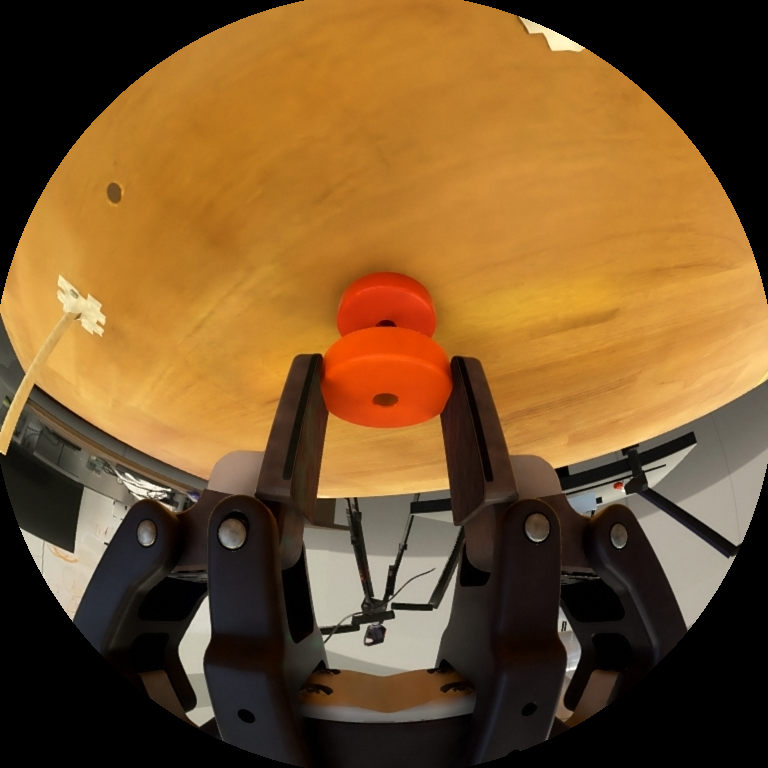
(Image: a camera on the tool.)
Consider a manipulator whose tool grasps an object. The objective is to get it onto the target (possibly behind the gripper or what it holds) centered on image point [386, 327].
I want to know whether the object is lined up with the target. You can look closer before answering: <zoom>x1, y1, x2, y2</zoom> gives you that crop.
<zoom>240, 220, 500, 480</zoom>
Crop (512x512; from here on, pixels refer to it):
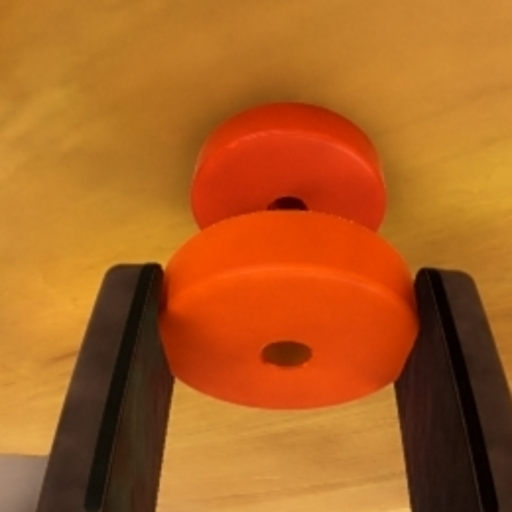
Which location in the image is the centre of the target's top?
[288, 211]
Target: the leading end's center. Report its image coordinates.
[287, 298]
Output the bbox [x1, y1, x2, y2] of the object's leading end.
[161, 207, 412, 361]
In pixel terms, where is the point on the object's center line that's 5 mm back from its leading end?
[286, 327]
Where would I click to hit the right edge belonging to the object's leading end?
[410, 301]
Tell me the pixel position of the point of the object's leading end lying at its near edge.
[290, 206]
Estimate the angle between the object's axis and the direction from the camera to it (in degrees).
53.2°
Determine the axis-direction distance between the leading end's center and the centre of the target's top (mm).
25 mm
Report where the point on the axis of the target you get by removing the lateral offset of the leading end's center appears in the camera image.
[284, 324]
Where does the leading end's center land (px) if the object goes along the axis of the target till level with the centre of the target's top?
[290, 184]
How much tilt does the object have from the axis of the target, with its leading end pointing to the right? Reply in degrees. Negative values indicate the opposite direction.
-1.2
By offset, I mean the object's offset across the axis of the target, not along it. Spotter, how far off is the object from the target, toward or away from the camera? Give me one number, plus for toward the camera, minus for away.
+7 mm
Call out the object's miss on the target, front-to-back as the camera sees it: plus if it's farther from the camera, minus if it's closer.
-7 mm
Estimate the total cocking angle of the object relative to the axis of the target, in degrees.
1.3°
